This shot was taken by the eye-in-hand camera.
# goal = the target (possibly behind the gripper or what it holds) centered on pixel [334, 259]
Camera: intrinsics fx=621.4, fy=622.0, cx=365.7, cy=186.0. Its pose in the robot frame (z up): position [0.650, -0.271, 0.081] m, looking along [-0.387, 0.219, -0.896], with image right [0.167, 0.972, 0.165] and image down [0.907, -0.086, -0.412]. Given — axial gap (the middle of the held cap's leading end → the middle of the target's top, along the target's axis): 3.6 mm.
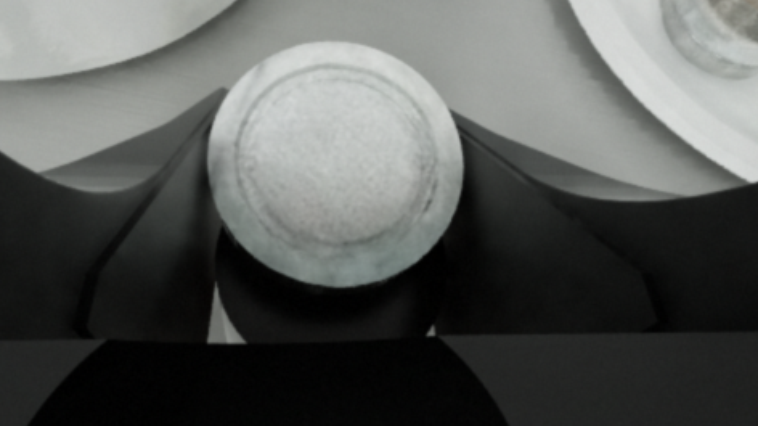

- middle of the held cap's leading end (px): [331, 179]
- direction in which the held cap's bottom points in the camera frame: [-0.14, 0.25, 0.96]
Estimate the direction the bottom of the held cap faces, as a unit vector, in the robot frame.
[-0.16, 0.05, -0.99]
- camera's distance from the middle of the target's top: 10.8 cm
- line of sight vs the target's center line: 19°
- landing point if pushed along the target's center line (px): [329, 187]
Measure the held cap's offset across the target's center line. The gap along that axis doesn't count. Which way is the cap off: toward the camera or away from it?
Away from the camera, 12.7 mm.
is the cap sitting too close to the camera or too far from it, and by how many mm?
too far from the camera, 12.7 mm
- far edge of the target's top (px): [365, 160]
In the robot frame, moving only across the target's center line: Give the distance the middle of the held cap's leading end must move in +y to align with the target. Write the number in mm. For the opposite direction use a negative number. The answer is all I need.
-1.1
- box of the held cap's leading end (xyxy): [214, 73, 443, 295]
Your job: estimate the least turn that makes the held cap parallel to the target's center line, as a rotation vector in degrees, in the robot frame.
[-3, -9, 0]
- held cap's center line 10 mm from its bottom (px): [337, 162]
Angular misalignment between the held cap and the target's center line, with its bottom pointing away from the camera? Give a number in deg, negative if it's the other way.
10
